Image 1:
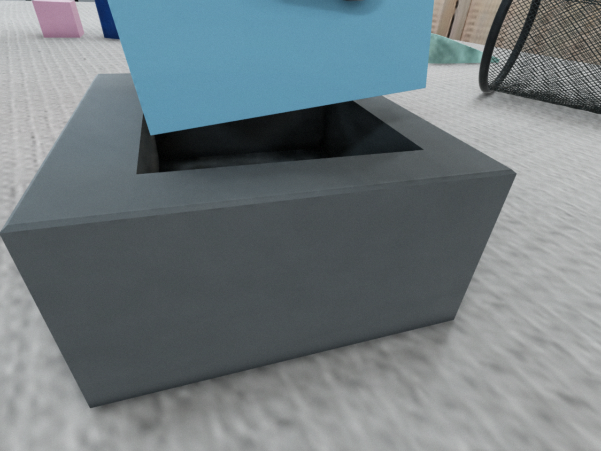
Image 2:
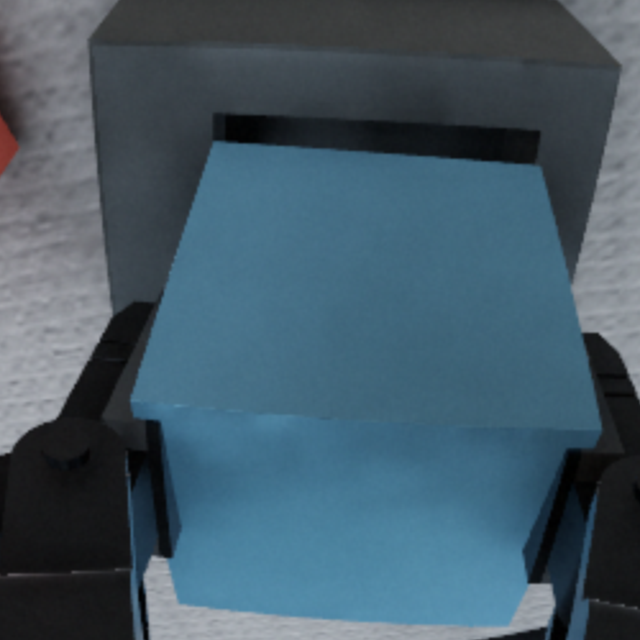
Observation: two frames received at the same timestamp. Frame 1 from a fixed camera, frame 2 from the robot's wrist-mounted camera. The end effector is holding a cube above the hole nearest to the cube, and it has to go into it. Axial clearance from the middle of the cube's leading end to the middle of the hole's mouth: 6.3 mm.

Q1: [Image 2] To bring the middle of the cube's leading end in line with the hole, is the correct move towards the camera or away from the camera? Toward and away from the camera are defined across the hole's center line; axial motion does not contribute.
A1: Away
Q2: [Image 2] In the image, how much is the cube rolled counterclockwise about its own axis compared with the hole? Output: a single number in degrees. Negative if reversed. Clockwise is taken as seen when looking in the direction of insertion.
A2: 1
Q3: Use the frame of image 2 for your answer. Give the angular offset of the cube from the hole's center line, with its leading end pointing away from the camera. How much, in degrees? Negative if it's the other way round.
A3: -6
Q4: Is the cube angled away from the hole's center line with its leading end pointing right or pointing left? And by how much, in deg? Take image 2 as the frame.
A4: Right, 6 degrees
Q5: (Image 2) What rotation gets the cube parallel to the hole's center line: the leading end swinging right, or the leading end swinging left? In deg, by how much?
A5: Left, 6 degrees
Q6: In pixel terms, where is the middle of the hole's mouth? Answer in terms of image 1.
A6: (264, 114)
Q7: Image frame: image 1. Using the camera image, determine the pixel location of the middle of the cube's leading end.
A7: (266, 86)
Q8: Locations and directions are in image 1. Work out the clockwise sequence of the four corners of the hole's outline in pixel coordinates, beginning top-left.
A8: (146, 88), (329, 84), (425, 149), (135, 174)
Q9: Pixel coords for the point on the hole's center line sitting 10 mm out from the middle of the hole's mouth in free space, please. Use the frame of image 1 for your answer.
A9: (263, 69)
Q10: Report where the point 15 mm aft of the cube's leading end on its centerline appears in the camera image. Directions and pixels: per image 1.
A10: (257, 10)
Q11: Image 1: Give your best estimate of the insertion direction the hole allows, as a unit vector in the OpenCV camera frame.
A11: [-0.05, 0.82, 0.56]
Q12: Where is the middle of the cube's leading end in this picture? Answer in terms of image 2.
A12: (367, 278)
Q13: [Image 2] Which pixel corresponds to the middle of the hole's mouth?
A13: (367, 261)
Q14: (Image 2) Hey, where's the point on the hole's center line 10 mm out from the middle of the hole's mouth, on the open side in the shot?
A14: (370, 295)
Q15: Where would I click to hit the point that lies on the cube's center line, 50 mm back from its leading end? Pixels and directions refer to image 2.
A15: (352, 539)
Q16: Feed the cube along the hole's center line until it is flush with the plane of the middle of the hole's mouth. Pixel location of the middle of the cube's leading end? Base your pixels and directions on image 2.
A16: (365, 257)
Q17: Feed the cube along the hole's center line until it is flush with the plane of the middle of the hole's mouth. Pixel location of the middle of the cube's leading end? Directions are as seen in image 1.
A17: (266, 113)
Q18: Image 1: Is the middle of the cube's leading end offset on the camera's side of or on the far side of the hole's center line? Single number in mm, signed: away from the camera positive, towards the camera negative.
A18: 0.6
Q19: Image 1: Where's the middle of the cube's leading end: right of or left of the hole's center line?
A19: Right
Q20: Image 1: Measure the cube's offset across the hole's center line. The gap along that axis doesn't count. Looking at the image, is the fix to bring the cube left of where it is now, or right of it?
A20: The fix is to bring it left.
